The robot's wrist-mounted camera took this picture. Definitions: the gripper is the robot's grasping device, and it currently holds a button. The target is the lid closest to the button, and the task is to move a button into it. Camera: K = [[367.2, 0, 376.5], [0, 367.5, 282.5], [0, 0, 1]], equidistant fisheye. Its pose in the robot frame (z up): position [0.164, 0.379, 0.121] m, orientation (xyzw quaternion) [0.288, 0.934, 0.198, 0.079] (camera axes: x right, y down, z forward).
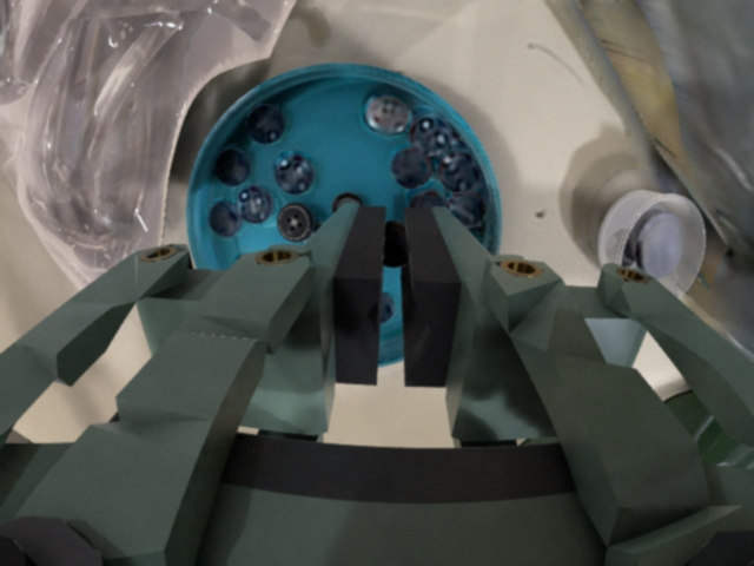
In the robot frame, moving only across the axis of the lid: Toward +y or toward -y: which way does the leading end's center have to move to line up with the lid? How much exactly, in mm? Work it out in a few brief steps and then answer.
Move to the right ≈ -17.3 mm, along [-0.68, 0.73, 0.00]
Move away from the viewer ≈ 2.7 mm, along [0.73, 0.68, 0.00]
y: -17.3 × 0.73 + 2.7 × 0.68 = -10.8 mm
Answer: -y, 10.8 mm

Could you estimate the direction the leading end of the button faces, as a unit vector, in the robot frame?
[0.11, 0.15, -0.98]

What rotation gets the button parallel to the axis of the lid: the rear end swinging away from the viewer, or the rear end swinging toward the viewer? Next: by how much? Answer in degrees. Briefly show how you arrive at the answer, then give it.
If it were straight, the button would be seen about 18° from end-on
It's seen about 8° from end-on
Its rear end leans 18 - 8 = 10° toward the viewer, so its leading end points away from the viewer
Answer: Away, 10°

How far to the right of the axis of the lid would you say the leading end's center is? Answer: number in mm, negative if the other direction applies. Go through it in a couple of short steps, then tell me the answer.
Leading end at (393, 243), lid at (335, 235)
Gap along the axis ≈ 3.9 mm
Pushed straight in, it lands at (393, 239)
Its miss has a component of 57.6 px to the right
Scale that way ≈ 3.33 px/mm
Offset = 57.6 / 3.33 = 17.3 mm
Answer: +17.3

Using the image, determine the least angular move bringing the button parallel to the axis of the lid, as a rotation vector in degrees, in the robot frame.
[-9, 6, 0]

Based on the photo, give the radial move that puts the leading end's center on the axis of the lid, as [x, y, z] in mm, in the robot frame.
[13.7, -10.9, 0.0]

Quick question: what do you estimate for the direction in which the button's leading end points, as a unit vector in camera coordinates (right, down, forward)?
[0.03, -0.24, 0.97]
